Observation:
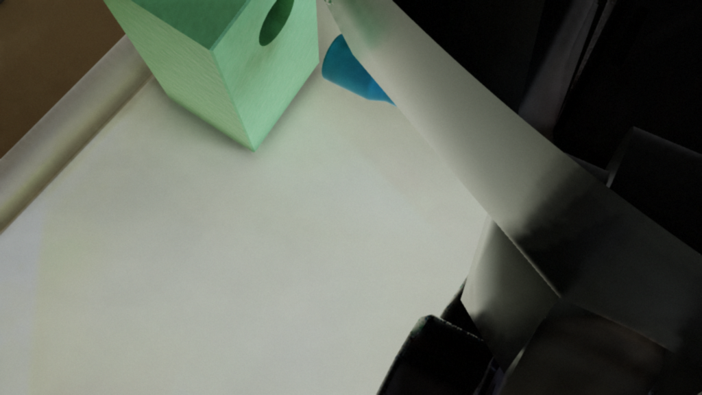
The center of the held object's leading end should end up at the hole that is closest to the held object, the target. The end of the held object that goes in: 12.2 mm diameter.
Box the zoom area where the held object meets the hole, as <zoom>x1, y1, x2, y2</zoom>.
<zoom>200, 0, 380, 180</zoom>
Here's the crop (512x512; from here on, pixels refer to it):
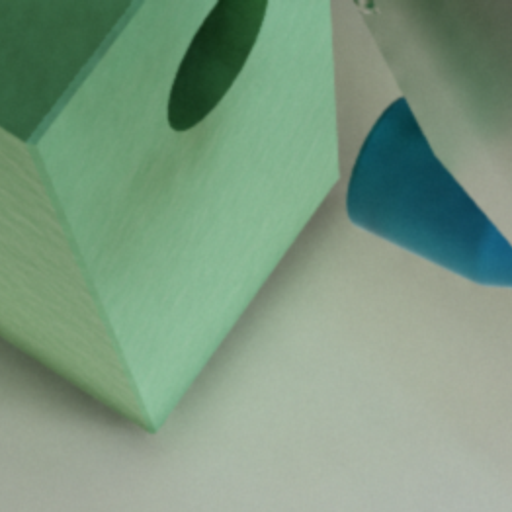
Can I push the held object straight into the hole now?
No. Tilt the held object's back end 6° toward the bottom of the picture and 6° away from the viewer, pivoting on its leading end. Move the held object 1.6 mm toward the viewer. Then slide it straight in.
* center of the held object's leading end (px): (379, 158)
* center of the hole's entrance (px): (218, 53)
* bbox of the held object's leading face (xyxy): [343, 91, 415, 223]
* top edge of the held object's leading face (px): (410, 92)
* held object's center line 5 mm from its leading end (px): (430, 183)
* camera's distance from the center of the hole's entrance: 16.9 cm
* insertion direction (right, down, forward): [-0.84, -0.54, 0.09]
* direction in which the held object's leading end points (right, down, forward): [-0.86, -0.46, 0.21]
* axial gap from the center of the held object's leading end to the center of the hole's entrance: 16.4 mm
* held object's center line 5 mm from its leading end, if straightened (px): (428, 189)
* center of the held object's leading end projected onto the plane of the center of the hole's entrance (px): (222, 60)
